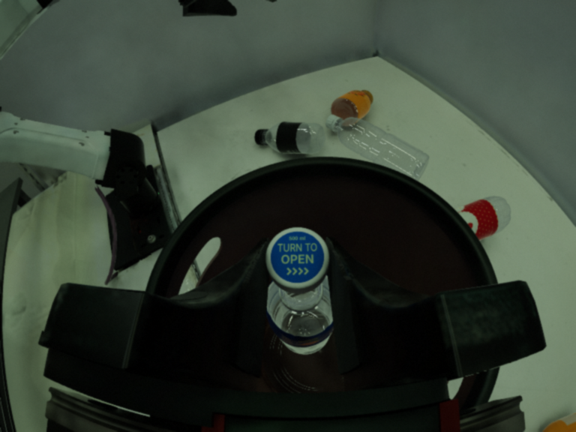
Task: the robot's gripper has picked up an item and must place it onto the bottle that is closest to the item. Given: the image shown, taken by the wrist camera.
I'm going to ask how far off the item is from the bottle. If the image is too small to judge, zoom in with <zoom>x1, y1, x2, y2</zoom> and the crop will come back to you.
<zoom>240, 220, 360, 340</zoom>
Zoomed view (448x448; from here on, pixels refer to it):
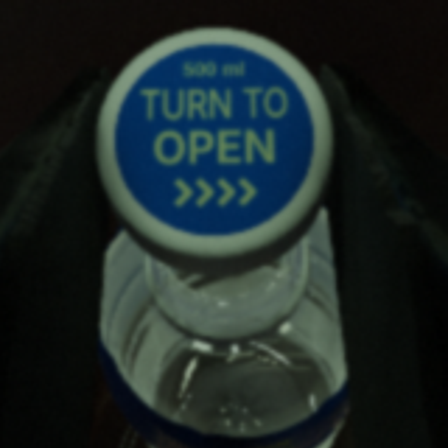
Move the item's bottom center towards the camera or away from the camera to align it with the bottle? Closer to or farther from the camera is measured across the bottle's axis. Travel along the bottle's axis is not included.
Away
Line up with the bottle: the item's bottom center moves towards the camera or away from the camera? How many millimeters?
Away, 2.3 mm
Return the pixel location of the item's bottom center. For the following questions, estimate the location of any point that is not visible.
(217, 165)
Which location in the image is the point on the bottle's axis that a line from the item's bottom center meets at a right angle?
(213, 150)
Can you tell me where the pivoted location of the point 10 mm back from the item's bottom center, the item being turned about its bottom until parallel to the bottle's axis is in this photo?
(213, 134)
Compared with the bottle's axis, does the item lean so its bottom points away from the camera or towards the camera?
Away
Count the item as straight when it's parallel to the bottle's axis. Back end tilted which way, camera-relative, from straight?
Toward the camera.
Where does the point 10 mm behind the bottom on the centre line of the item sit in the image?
(215, 147)
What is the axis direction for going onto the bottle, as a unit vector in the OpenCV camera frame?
[0.08, 0.54, 0.84]
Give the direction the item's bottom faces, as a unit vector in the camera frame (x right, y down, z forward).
[0.06, 0.39, 0.92]
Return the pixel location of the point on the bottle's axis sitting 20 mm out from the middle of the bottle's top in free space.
(218, 191)
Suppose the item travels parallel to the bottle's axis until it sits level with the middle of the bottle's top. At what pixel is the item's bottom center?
(227, 247)
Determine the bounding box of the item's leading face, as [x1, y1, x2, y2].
[105, 58, 329, 276]
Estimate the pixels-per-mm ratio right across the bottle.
5.9
